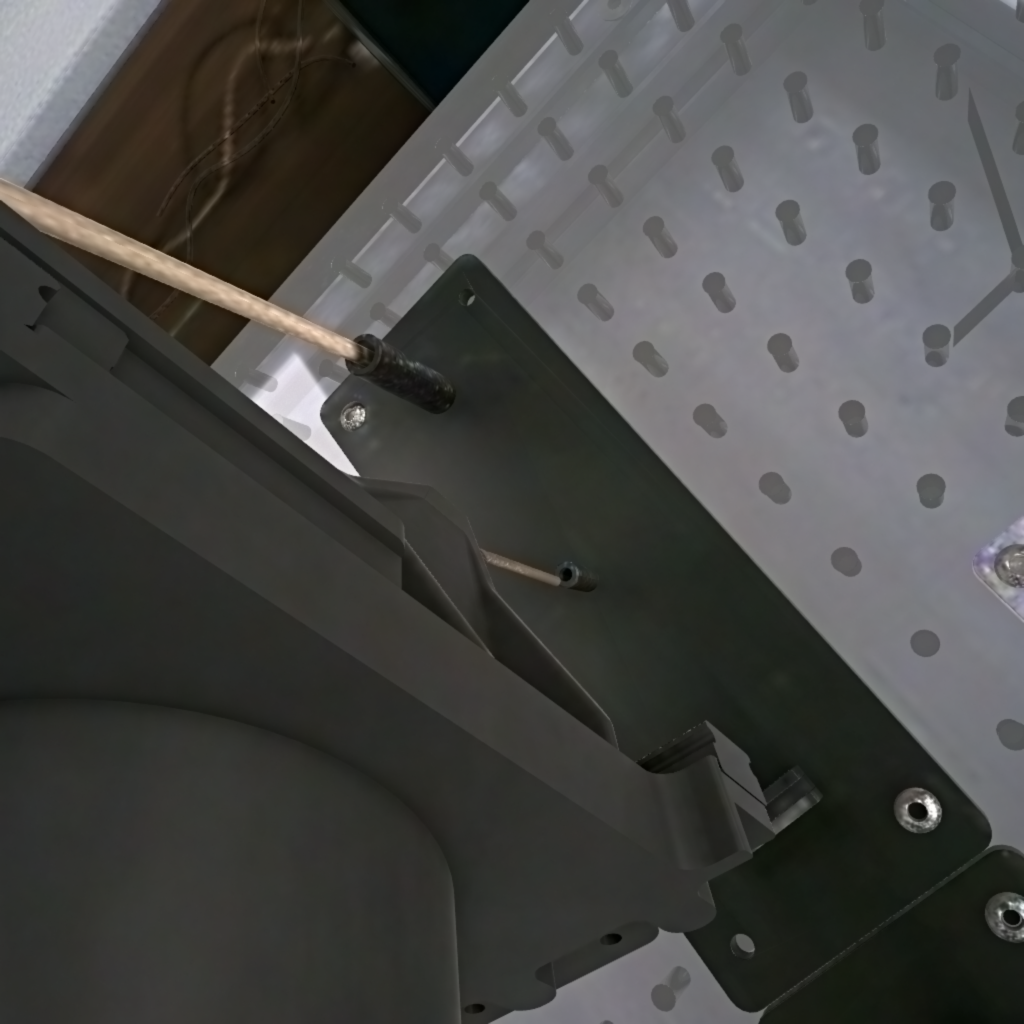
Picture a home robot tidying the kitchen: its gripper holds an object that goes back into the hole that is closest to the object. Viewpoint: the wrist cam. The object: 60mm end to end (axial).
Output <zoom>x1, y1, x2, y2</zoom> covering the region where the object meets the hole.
<zoom>490, 510, 590, 610</zoom>
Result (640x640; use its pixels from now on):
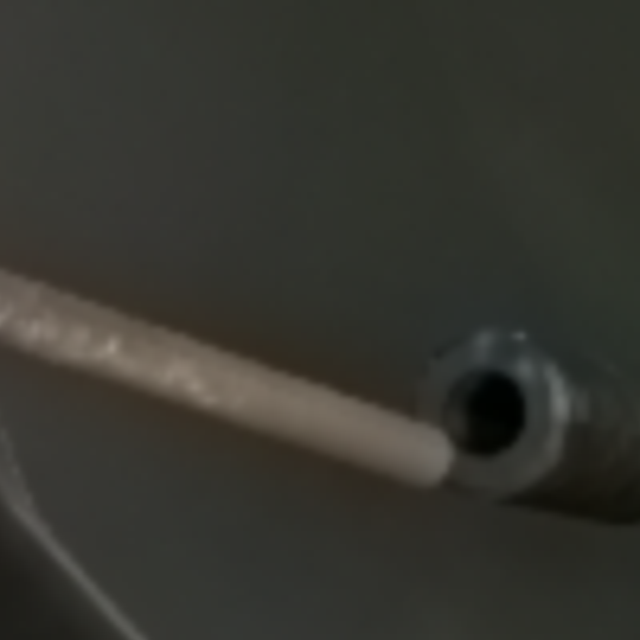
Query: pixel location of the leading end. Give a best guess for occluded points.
(427, 458)
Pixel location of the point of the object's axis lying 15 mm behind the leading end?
(220, 384)
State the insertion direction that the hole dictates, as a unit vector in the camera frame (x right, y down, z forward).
[0.43, 0.15, 0.89]
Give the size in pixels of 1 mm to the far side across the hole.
24.3
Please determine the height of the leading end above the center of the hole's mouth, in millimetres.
5.4
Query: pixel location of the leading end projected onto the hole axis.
(429, 400)
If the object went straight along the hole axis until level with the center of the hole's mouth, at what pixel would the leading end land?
(483, 469)
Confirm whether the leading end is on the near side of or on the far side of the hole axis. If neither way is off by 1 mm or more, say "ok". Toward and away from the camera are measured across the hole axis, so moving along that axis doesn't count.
ok
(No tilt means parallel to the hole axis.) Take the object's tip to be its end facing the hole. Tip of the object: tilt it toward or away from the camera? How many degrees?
Away, 7°
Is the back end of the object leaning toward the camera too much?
No
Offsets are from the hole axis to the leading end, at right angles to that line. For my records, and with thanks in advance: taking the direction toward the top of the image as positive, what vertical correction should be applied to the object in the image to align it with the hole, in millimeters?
+2.1 mm
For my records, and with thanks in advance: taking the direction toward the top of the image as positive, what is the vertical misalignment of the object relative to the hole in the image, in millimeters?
-2.1 mm
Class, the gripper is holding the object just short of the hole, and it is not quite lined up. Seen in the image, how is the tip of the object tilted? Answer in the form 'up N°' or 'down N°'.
down 4°
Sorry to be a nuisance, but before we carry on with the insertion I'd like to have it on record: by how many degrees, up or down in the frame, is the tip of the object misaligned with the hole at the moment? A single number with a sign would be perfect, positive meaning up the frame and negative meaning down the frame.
-4°
